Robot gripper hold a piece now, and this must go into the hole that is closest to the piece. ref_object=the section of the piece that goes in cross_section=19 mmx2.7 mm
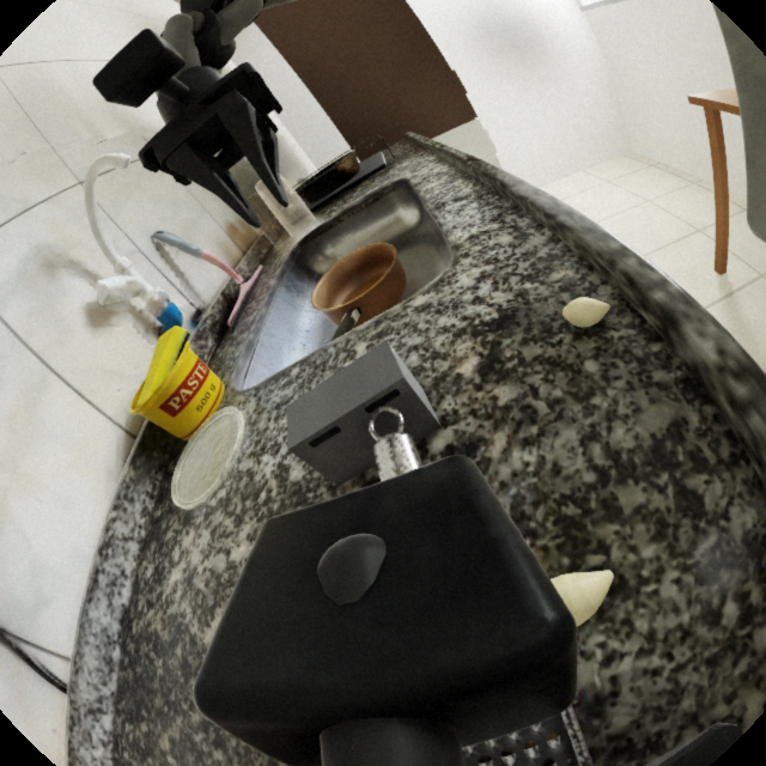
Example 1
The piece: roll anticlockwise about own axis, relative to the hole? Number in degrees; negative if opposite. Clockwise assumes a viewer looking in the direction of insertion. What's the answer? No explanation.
-12.8
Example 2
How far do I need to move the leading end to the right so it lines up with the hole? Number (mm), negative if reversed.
1.9
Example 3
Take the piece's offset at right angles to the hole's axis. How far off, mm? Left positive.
1.9 mm
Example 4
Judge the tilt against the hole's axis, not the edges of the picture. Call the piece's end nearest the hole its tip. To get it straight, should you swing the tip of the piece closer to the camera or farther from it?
farther
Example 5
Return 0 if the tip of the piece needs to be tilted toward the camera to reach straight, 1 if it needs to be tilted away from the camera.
1
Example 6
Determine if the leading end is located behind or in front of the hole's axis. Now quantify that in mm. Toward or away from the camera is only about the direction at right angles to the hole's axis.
2.3 mm behind
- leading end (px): [380, 407]
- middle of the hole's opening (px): [382, 401]
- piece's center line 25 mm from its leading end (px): [392, 443]
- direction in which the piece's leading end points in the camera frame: [-0.23, -0.67, 0.71]
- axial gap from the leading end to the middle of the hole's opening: 1.5 mm
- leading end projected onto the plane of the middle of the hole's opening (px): [380, 405]
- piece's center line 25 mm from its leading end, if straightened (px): [391, 439]
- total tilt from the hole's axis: 5.6 deg
